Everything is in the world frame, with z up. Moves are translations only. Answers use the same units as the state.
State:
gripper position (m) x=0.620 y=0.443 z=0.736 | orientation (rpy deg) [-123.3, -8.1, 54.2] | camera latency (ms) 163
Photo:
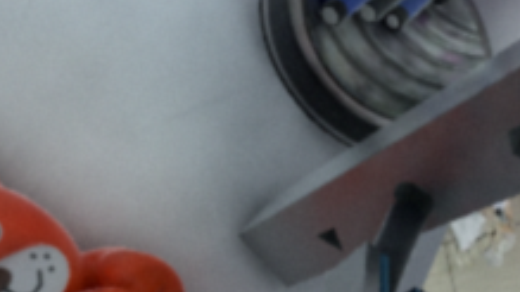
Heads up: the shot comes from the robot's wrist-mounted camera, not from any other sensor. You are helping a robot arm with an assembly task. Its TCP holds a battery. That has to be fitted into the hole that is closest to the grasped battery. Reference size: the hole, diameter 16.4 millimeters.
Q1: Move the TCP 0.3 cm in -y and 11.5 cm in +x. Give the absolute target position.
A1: x=0.735 y=0.440 z=0.736
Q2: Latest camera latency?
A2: 163 ms
